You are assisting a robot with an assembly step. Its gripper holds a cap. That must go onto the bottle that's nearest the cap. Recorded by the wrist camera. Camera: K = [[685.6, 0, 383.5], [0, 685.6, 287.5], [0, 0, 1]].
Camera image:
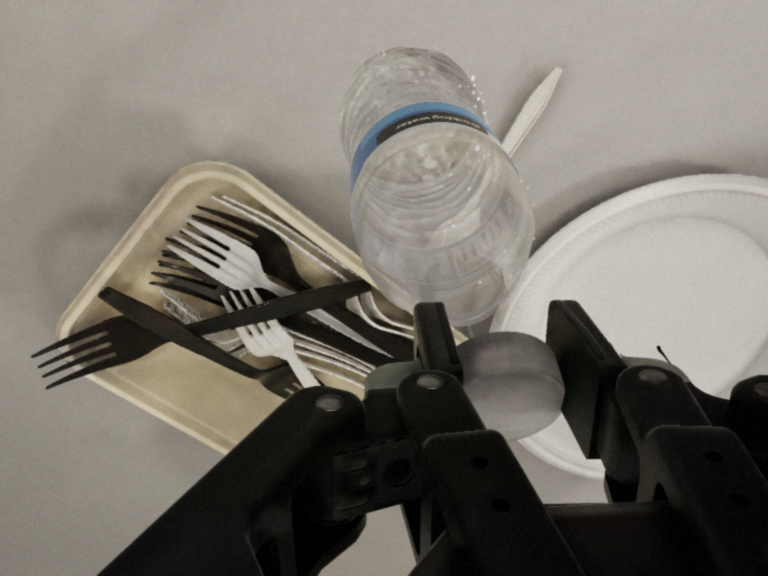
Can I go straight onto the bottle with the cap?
Not yet. Swing the cap's tail end 4° right and 13° toward the camera, pivoting on its leading end. Move the cap 2.0 mm left and 1.6 mm toward the camera. Then slide it straight on.
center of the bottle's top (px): x=467, y=306
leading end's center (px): x=495, y=369
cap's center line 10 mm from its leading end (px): x=502, y=403
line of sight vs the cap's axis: 53°
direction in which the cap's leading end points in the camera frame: [-0.06, -0.70, 0.71]
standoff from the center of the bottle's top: 27.9 mm
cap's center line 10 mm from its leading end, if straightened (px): x=503, y=395
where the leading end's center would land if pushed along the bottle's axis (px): x=475, y=309
